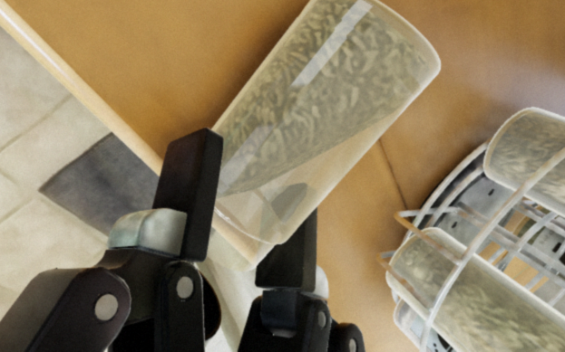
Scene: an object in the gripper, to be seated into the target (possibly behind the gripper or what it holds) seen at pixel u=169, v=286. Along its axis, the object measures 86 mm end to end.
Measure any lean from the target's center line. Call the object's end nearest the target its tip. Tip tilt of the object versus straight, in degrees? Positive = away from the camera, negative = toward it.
+3°
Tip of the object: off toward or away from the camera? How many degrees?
Away, 3°
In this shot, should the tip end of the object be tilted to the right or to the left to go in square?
It should be tilted to the right.
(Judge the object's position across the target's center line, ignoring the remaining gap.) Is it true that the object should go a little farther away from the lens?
No
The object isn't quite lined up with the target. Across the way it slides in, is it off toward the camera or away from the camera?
away
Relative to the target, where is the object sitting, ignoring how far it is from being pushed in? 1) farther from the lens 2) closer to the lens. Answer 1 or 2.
1
